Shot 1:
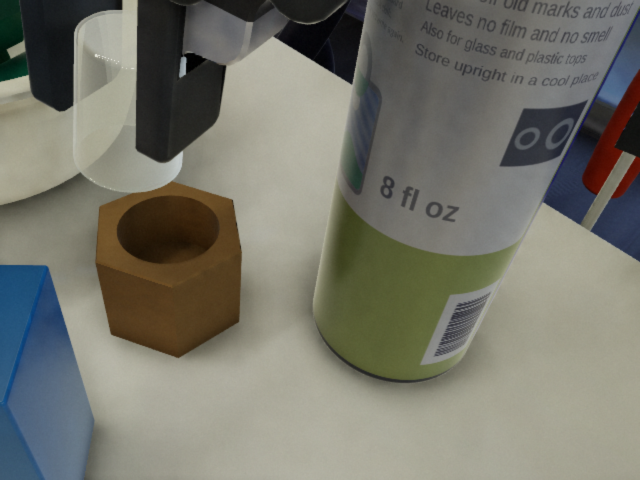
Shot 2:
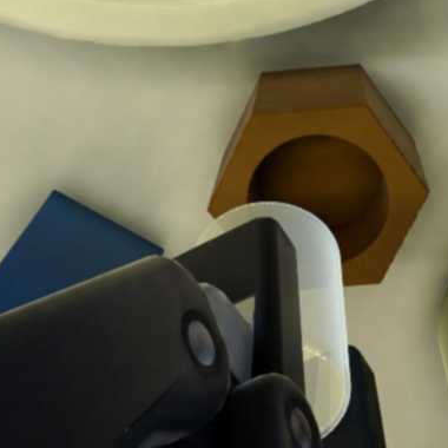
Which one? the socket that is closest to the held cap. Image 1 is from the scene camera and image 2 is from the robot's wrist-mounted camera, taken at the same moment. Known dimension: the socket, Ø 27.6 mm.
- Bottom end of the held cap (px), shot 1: (129, 156)
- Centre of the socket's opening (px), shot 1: (169, 227)
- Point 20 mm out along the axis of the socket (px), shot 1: (164, 170)
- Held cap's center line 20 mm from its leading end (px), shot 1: (131, 85)
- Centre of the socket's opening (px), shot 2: (317, 202)
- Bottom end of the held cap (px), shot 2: (266, 265)
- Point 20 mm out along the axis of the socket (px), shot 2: (317, 247)
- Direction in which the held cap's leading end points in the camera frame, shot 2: [-0.07, -0.42, 0.91]
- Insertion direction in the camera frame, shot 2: [0.01, -0.29, 0.96]
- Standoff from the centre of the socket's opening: 27.0 mm
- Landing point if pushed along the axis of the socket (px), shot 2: (274, 201)
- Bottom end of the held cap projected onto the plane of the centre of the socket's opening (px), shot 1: (140, 238)
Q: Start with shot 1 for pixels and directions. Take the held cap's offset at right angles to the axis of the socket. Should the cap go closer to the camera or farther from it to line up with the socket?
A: Farther
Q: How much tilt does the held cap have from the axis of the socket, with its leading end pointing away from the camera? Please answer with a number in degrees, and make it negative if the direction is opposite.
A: 6
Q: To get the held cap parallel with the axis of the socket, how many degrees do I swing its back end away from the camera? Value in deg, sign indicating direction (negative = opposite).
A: 6
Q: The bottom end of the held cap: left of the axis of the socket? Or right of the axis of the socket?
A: Left
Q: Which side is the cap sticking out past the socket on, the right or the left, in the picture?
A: left
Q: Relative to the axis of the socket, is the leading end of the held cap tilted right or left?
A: Left
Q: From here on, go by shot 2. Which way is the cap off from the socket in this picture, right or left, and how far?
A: Left, 8.4 mm
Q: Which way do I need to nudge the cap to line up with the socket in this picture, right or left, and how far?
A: Right, 8.4 mm
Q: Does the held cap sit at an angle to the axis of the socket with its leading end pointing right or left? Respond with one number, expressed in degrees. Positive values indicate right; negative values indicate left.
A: -5
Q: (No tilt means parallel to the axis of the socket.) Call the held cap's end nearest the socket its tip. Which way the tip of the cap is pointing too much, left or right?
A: It points too much to the left.
